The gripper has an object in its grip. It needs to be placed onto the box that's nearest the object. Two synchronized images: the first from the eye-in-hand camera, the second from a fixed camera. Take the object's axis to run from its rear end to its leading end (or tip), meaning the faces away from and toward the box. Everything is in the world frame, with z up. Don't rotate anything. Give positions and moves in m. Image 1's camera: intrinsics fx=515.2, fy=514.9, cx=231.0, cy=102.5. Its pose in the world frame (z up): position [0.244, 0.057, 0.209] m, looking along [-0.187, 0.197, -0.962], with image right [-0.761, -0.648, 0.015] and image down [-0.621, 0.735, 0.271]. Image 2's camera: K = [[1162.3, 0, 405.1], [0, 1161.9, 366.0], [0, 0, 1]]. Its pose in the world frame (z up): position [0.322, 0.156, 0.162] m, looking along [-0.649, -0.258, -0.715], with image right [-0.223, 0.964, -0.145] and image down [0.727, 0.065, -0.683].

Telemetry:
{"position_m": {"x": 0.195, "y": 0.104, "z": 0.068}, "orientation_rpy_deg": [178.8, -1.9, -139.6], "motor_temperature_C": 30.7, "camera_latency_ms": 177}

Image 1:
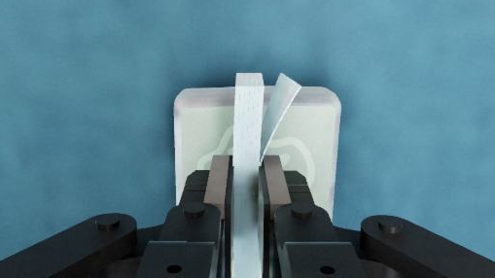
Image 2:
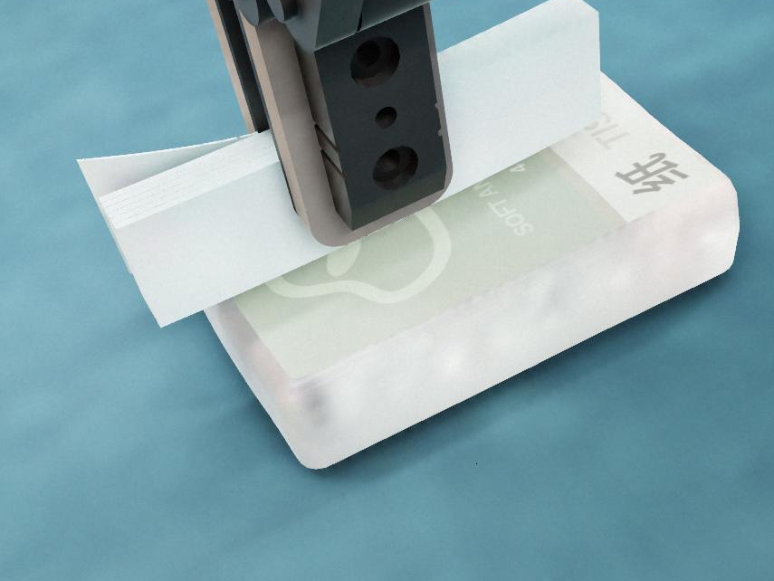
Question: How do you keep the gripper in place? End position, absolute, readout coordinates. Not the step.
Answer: {"x": 0.195, "y": 0.104, "z": 0.068}
